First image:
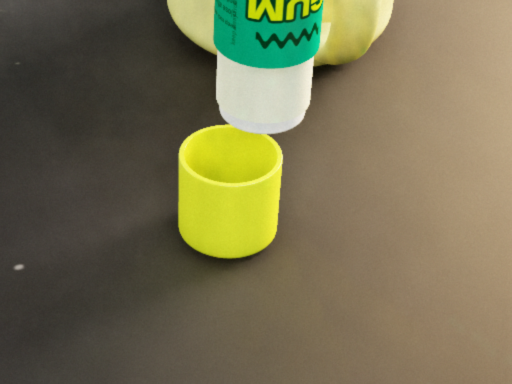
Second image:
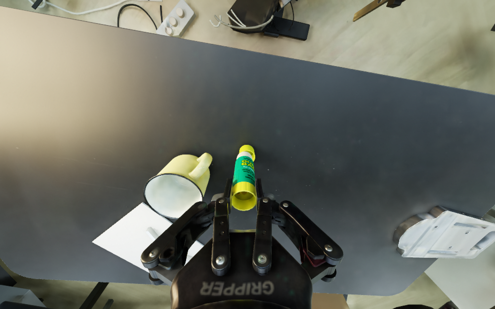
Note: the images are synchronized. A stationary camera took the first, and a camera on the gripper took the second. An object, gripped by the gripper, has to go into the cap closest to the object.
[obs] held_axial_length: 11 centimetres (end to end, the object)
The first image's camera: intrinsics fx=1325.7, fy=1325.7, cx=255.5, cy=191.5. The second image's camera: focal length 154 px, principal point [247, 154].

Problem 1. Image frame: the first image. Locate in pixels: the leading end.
[262, 111]
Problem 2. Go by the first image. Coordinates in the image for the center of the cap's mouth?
[230, 154]
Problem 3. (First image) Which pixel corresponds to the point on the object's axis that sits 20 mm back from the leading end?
[265, 51]
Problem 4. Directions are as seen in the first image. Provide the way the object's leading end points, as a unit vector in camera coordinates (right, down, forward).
[-0.05, 0.80, 0.60]
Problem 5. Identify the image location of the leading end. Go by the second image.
[244, 157]
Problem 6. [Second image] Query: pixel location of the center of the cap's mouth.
[247, 157]
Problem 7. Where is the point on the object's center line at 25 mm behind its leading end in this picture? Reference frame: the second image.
[244, 164]
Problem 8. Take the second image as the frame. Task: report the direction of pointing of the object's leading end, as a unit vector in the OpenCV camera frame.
[-0.01, -0.42, 0.91]
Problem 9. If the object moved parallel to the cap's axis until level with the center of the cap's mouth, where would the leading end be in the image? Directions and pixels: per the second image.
[244, 154]
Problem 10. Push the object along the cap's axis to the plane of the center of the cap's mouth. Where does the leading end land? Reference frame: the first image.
[259, 153]
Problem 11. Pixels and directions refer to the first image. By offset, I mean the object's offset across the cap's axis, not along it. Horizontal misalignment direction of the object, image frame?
right
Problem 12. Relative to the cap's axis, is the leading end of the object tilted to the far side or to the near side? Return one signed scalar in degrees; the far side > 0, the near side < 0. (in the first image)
-1
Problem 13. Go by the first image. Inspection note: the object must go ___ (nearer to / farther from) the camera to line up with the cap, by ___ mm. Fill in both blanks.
Nearer to, 1.0 mm
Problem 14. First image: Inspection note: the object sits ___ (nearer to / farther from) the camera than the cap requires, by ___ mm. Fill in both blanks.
Farther from, 1.0 mm
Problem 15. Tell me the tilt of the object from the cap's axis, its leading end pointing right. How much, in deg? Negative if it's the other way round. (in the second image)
1
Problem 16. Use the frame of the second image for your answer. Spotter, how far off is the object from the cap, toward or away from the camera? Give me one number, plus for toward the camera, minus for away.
+7.3 mm
